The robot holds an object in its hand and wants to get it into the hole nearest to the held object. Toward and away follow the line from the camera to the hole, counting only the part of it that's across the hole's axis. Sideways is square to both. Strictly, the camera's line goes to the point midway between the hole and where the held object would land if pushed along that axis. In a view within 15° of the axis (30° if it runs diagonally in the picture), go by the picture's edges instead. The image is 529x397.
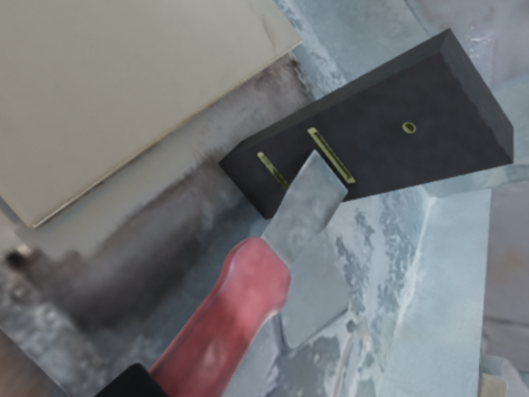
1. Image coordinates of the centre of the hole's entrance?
(331,156)
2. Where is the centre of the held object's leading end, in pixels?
(331,170)
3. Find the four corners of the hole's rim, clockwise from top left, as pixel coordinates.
(310,134), (316,131), (352,177), (345,179)
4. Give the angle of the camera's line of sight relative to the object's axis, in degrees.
50
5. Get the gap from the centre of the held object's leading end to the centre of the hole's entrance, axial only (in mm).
5.5
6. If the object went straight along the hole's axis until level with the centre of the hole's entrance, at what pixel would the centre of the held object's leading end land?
(335,163)
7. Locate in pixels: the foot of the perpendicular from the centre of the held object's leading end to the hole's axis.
(327,162)
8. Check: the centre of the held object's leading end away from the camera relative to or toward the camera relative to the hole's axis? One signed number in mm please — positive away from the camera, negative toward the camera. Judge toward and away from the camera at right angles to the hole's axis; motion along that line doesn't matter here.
+3.0
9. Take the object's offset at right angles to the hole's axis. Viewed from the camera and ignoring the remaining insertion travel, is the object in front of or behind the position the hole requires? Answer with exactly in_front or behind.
behind
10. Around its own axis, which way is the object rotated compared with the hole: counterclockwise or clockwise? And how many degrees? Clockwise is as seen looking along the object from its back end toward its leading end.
3° counterclockwise
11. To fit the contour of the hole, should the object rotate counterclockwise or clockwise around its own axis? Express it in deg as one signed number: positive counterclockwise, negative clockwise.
-3
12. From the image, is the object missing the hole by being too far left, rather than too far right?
No
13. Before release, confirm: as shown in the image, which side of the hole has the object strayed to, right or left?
Right
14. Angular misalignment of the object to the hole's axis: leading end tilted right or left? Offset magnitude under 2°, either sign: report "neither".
neither
